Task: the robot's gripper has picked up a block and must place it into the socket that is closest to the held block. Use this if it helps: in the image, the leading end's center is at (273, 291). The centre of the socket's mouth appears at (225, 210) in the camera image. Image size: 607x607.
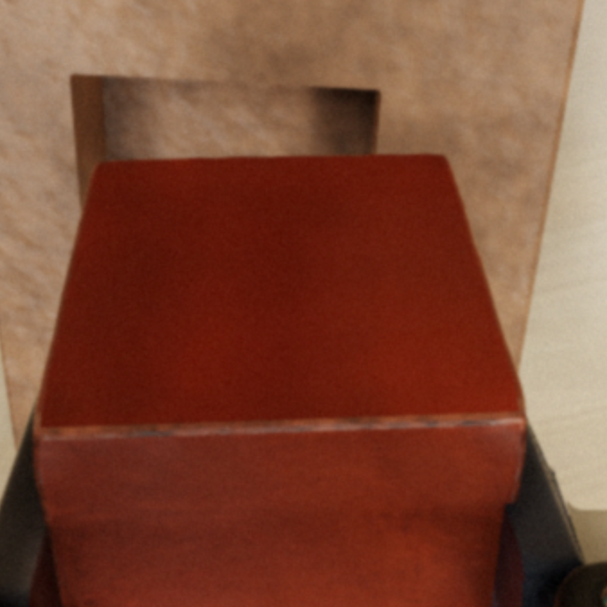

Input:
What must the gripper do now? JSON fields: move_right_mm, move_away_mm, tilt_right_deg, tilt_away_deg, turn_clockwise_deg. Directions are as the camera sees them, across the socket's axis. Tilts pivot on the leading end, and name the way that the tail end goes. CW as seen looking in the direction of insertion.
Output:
{"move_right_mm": -10.2, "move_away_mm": 3.9, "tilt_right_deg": -6, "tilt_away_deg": 0, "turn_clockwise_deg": 2}
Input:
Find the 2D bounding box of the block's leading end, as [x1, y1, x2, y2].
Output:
[91, 150, 448, 413]
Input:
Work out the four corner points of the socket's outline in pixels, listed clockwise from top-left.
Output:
(67, 72), (381, 89), (362, 329), (89, 314)
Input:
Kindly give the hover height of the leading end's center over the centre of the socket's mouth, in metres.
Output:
0.0246 m
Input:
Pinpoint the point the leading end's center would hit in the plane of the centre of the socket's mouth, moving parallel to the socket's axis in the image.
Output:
(285, 201)
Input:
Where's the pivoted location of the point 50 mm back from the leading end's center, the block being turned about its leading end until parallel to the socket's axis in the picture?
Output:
(236, 577)
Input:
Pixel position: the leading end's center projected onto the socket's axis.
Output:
(205, 299)
